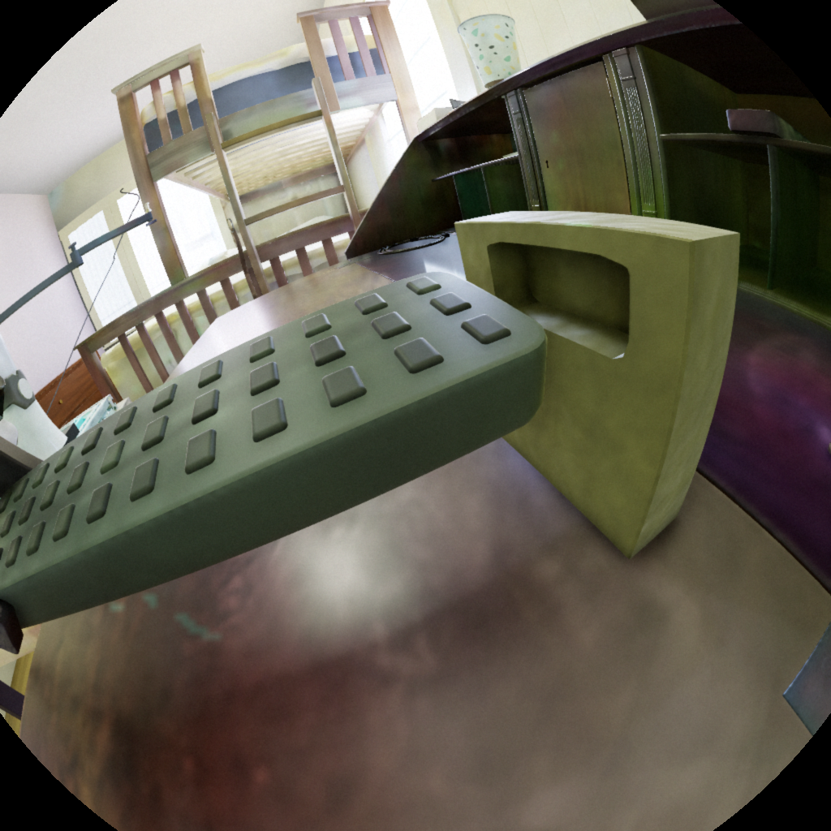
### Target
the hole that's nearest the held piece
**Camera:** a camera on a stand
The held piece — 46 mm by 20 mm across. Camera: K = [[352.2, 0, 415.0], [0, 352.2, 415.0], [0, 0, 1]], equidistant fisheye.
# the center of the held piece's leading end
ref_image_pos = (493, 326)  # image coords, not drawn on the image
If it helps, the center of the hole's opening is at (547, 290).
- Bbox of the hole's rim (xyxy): [485, 240, 628, 366]
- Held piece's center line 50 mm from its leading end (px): (278, 415)
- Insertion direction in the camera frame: [0.90, -0.39, 0.18]
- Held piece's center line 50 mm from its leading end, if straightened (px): (277, 413)
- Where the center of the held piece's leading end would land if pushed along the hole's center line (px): (539, 310)
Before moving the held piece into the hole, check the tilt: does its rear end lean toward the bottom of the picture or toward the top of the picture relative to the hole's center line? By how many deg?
0 deg
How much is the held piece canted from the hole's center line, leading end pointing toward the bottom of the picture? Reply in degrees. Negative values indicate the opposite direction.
0
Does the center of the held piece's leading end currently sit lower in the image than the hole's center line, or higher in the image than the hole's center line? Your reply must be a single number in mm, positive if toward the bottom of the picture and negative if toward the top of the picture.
4
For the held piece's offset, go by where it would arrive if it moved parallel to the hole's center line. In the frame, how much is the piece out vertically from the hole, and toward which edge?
4 mm, toward the bottom edge
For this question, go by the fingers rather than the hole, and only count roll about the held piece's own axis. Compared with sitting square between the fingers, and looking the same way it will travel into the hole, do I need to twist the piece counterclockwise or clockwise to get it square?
counterclockwise
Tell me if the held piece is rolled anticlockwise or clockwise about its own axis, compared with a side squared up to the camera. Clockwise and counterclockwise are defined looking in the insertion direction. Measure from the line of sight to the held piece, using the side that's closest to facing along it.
Clockwise
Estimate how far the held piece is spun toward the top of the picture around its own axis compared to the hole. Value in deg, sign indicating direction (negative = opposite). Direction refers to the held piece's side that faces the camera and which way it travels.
-9
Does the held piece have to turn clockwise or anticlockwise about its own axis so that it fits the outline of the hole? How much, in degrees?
Anticlockwise, 9 deg
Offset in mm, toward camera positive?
-6 mm
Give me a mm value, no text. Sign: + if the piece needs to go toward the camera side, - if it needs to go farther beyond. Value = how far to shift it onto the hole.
6
